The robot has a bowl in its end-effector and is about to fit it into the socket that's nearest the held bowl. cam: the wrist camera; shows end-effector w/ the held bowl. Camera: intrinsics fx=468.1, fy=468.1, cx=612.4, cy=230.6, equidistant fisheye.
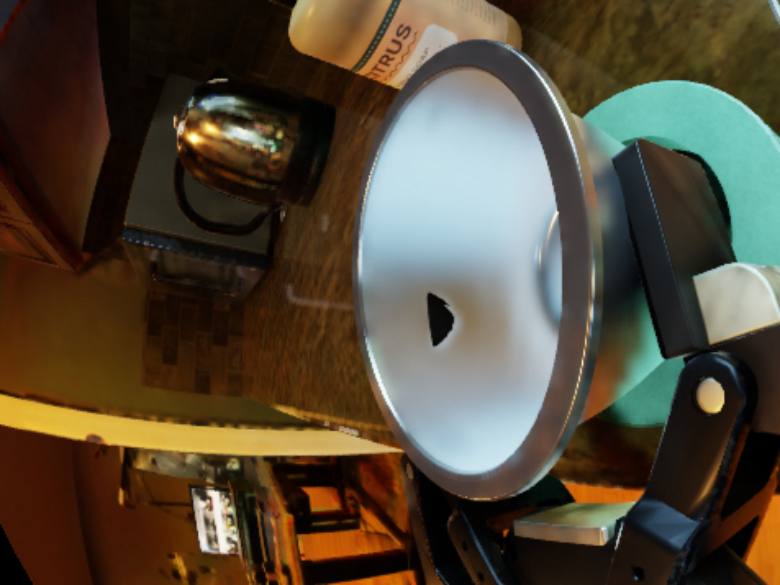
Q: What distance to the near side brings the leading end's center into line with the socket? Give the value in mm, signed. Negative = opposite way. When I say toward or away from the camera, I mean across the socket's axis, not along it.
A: -1
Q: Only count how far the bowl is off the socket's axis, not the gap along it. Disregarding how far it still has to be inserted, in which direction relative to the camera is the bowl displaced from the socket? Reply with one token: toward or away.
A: toward
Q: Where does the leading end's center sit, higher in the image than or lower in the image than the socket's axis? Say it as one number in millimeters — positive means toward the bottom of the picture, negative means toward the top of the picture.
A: 7
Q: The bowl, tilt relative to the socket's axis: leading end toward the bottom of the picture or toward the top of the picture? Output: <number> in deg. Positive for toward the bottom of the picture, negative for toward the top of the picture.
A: -7.8
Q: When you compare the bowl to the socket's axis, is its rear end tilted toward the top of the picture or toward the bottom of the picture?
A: down
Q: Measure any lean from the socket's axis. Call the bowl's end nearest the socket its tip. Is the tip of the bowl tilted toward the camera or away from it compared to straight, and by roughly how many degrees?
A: Away from the camera, 1.6°
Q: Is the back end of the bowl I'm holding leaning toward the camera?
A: Yes.
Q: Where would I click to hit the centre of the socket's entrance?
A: (626, 245)
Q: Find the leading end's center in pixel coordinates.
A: (611, 268)
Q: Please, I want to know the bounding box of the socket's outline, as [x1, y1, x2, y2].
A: [548, 136, 731, 362]
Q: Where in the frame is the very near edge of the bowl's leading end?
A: (702, 290)
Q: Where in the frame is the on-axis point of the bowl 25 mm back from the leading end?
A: (544, 269)
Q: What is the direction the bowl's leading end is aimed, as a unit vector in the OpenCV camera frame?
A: [0.64, 0.05, 0.77]
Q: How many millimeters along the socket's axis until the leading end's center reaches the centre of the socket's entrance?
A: 6 mm
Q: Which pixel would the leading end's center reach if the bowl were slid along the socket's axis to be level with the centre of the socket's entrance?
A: (625, 271)
